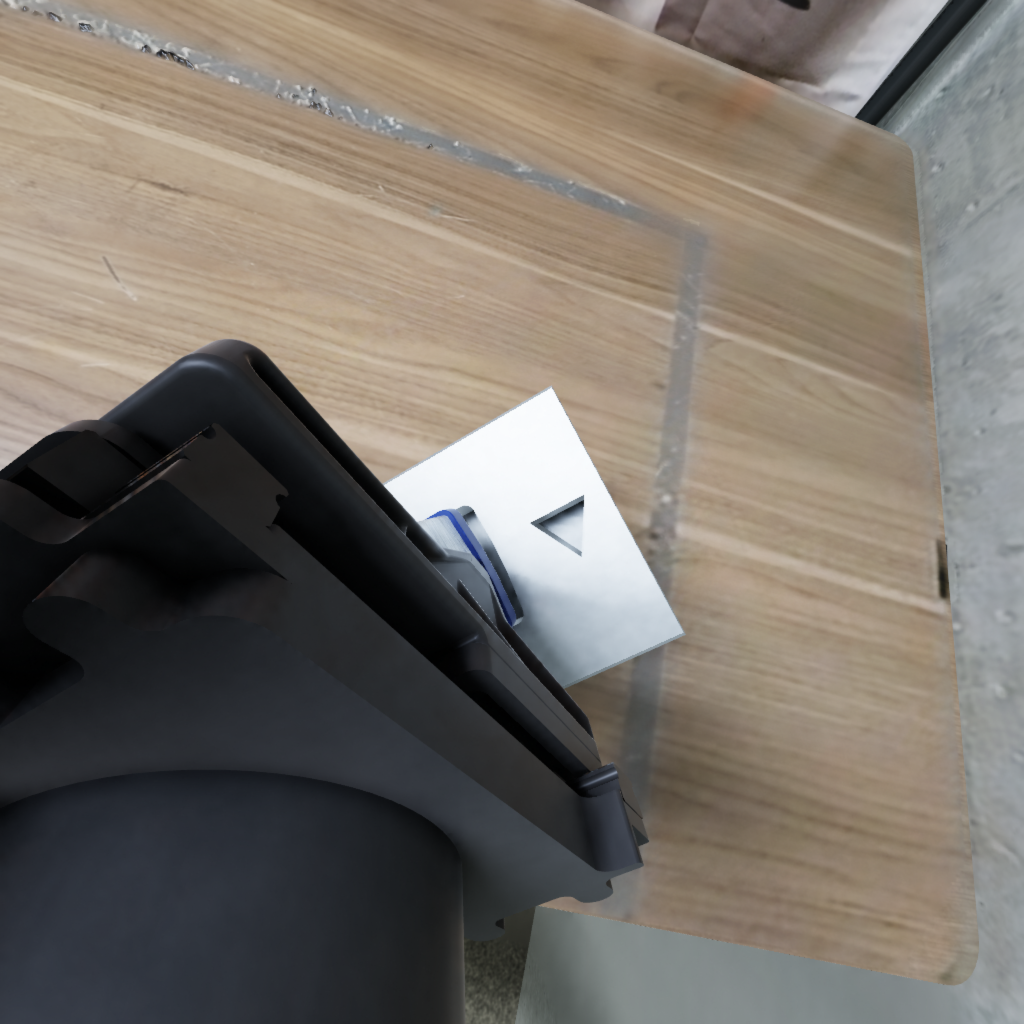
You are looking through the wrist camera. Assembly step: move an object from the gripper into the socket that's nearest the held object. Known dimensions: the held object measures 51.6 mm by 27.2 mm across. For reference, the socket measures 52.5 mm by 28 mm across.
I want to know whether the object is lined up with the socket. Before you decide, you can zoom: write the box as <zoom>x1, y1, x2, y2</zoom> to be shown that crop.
<zoom>330, 470, 570, 710</zoom>
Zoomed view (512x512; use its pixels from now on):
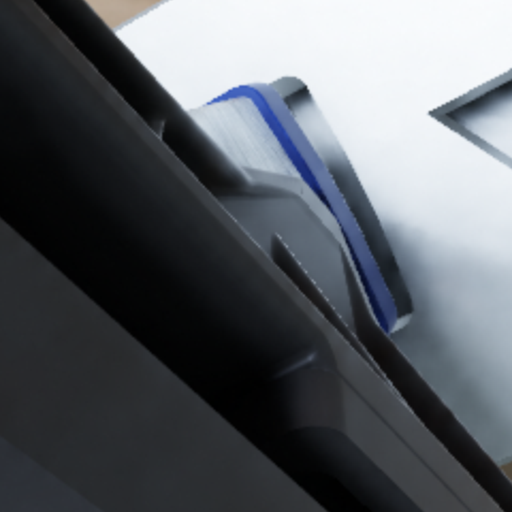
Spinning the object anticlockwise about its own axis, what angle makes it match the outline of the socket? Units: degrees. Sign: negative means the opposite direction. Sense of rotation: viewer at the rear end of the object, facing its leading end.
-1
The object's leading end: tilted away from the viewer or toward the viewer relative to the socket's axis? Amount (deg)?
1° away
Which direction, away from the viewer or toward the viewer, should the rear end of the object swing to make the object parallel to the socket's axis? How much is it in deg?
1° away
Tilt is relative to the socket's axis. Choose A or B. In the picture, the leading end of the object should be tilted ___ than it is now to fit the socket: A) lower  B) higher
A
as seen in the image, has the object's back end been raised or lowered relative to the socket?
it's been lowered.
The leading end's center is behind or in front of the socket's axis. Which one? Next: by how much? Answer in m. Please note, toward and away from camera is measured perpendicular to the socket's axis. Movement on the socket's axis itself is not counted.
0.0017 m behind
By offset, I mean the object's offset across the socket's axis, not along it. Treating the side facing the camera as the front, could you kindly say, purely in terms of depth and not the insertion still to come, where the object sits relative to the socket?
Behind it
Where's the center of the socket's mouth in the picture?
(300, 220)
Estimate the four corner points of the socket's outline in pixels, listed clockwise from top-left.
(181, 131), (302, 64), (426, 315), (297, 378)
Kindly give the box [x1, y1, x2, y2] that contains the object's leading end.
[157, 71, 411, 379]
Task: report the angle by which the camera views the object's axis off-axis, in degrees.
20
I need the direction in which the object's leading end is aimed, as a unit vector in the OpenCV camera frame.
[0.17, -0.07, 0.98]
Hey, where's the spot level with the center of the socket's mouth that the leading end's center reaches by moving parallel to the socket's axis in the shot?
(292, 224)
